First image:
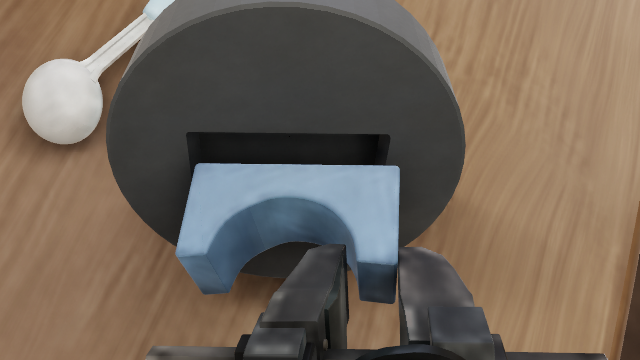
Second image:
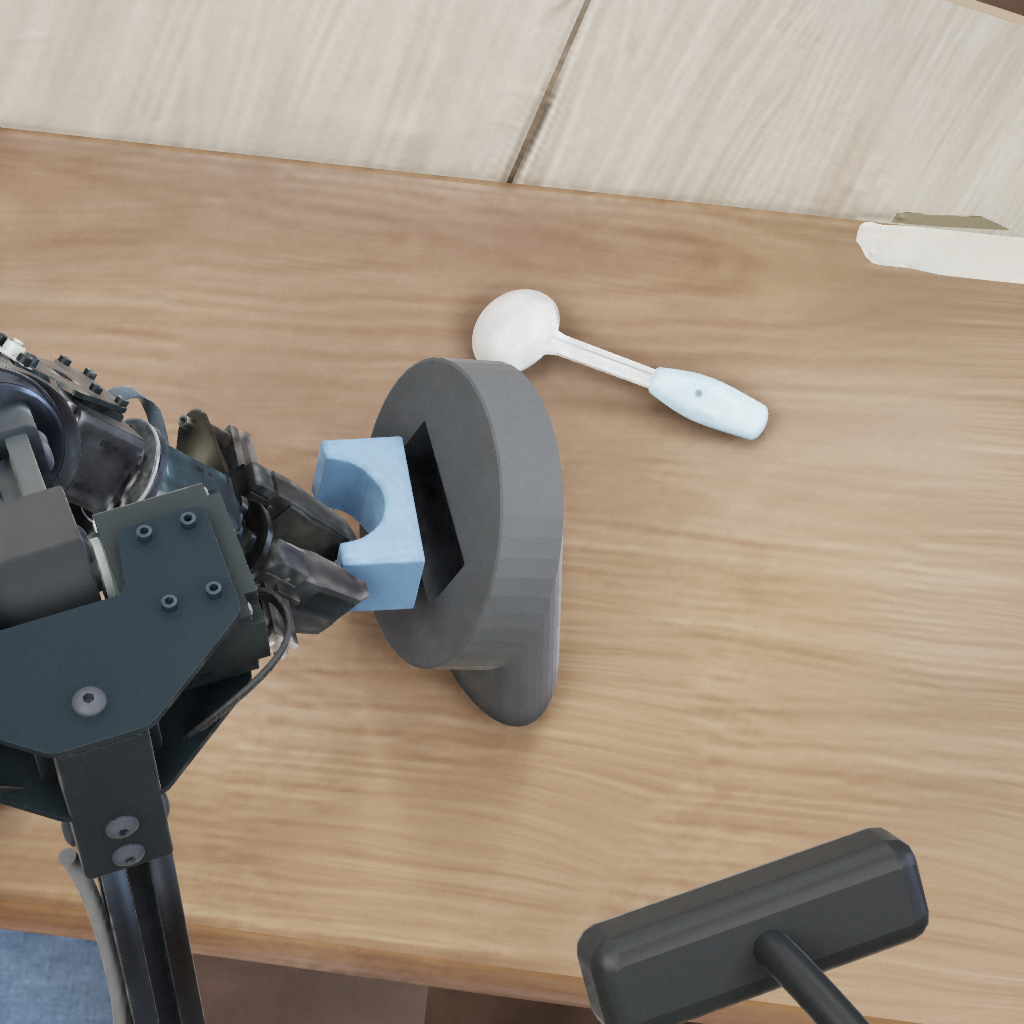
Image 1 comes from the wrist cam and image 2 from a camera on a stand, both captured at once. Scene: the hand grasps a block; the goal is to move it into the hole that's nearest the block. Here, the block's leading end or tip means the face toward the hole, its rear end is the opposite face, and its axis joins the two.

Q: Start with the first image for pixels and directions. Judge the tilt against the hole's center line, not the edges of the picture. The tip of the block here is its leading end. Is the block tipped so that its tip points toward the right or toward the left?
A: Its tip points toward the right.
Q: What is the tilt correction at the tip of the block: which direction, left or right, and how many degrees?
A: Left, 6°
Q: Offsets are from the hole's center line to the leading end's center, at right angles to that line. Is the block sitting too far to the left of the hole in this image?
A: No
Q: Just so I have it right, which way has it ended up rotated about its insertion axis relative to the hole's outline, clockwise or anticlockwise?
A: Anticlockwise
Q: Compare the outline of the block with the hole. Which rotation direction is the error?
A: Counterclockwise
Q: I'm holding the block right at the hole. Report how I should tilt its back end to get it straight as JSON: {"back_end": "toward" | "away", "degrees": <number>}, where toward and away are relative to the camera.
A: {"back_end": "toward", "degrees": 15}
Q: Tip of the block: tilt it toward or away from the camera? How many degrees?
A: Away, 15°
